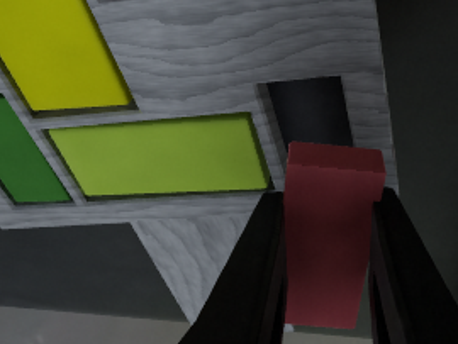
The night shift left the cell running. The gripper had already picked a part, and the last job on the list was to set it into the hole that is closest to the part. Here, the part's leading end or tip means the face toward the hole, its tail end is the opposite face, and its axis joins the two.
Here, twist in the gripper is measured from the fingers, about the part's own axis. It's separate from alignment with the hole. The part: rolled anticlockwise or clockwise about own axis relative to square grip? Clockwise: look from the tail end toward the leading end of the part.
clockwise
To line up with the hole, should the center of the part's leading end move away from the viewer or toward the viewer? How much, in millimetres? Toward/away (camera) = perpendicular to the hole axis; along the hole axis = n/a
3.1 mm away
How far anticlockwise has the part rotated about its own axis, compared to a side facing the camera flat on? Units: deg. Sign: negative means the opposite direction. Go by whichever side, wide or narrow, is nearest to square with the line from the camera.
-7
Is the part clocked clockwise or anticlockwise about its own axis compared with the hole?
clockwise
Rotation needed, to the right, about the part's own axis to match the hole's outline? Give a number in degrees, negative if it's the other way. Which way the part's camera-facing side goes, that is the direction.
-16
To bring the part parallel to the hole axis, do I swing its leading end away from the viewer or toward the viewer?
toward
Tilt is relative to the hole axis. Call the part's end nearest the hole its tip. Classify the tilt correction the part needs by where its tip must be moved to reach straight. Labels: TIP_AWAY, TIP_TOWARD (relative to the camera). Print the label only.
TIP_TOWARD
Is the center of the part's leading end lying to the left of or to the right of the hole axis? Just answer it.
right
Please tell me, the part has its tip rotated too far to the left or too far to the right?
Too far to the left.
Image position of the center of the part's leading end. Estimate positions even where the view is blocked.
x=323, y=225
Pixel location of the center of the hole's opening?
x=313, y=146
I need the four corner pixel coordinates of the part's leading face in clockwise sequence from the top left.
x=289, y=139, x=382, y=147, x=353, y=299, x=272, y=292
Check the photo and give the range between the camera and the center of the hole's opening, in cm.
13.0 cm
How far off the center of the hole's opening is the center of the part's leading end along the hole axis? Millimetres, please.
25.0 mm
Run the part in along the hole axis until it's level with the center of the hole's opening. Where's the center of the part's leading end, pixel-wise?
x=328, y=139
